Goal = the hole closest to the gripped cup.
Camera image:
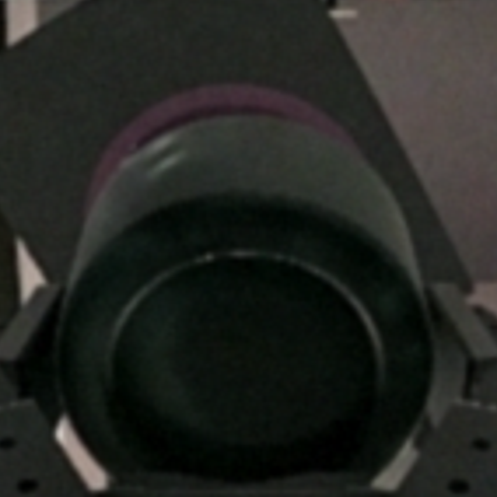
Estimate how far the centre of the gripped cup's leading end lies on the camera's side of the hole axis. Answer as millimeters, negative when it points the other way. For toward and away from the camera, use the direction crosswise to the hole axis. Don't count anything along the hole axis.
4.8
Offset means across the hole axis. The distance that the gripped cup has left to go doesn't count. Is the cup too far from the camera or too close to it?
Too close to the camera, by 4.8 mm.
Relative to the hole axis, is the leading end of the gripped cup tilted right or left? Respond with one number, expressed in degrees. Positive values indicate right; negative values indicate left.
0
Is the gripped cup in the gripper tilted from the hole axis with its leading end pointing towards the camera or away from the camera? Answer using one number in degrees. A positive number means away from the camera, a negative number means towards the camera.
0
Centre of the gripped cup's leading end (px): (245, 283)
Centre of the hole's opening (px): (233, 236)
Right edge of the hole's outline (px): (365, 243)
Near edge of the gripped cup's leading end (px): (256, 114)
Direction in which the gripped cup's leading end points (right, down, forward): [0.01, -0.14, 0.99]
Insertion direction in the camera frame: [0.02, -0.13, 0.99]
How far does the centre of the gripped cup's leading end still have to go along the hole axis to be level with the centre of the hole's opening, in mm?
Hard to tell at this size: roughly 45 to 69 mm. A closer look would settle it.
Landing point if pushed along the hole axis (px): (247, 221)
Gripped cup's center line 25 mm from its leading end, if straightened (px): (243, 326)
